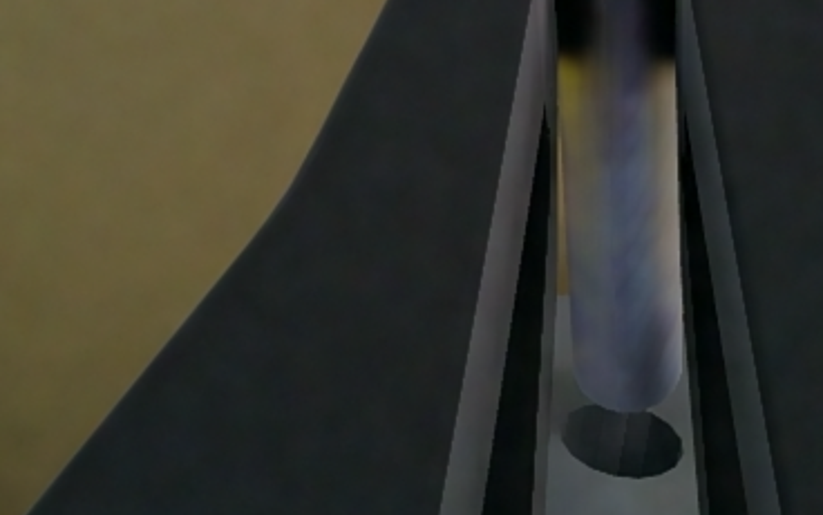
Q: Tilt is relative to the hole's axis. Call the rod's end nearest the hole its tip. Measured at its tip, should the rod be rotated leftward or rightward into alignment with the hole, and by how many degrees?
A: Leftward, 7°
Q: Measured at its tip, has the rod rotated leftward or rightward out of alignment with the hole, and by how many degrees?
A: Rightward, 7°
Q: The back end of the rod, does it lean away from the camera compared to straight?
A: No
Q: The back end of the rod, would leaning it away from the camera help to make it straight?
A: Yes
